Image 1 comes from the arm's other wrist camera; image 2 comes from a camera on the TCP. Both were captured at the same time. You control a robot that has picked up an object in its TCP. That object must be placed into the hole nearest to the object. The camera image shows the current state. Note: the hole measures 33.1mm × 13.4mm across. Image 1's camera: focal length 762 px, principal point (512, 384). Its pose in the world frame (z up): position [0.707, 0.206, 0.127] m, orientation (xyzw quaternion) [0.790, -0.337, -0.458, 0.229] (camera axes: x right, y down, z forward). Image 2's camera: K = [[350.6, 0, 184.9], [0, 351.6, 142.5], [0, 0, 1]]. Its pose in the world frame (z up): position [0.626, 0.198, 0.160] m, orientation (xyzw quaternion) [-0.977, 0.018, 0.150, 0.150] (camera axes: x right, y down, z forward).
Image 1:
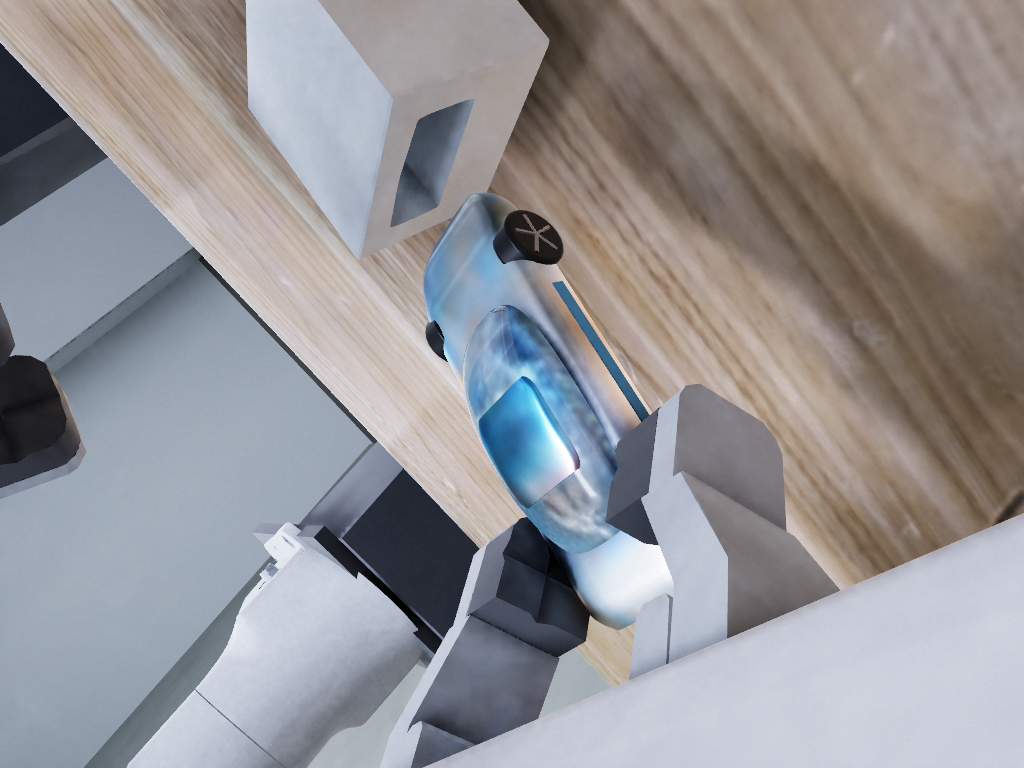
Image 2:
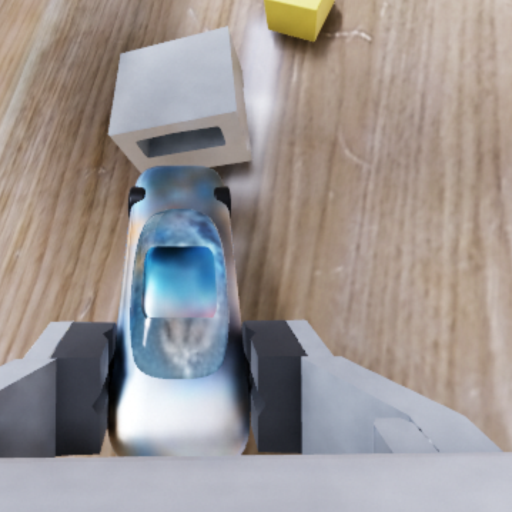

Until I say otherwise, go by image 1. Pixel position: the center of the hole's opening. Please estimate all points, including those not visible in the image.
(427, 168)
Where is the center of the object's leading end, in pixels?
(450, 224)
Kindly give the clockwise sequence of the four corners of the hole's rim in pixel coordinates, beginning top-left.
(414, 119), (476, 96), (438, 207), (386, 230)
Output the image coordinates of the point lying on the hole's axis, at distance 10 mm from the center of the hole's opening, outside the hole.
(457, 208)
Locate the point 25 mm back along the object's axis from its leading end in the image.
(515, 334)
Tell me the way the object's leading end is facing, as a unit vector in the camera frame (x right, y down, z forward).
[-0.48, -0.83, 0.28]
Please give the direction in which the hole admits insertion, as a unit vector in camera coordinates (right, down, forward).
[-0.58, -0.79, 0.16]
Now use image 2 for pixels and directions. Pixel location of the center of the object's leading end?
(179, 166)
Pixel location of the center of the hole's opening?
(180, 142)
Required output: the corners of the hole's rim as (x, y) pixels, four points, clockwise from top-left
(133, 140), (219, 124), (227, 144), (147, 158)
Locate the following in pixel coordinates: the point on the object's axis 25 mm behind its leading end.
(179, 230)
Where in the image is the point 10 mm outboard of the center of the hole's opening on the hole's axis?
(180, 165)
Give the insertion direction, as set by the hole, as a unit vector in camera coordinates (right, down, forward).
[0.00, -0.83, 0.56]
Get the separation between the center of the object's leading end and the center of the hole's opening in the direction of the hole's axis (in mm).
13.0 mm
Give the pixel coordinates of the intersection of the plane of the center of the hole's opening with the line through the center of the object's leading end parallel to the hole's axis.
(180, 135)
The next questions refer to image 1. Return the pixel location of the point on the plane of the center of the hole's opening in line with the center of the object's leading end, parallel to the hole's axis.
(410, 172)
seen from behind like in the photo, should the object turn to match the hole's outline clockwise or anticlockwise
anticlockwise
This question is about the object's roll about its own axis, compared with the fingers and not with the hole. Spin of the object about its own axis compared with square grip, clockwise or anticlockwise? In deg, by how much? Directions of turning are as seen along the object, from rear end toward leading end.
0 degrees
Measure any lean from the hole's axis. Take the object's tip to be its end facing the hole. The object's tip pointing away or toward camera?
away
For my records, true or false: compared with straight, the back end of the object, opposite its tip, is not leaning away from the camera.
True
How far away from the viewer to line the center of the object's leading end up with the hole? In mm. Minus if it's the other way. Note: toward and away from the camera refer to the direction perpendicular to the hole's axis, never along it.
3.3
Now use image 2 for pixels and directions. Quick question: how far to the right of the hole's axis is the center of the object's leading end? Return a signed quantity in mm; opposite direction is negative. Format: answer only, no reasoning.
-0.2
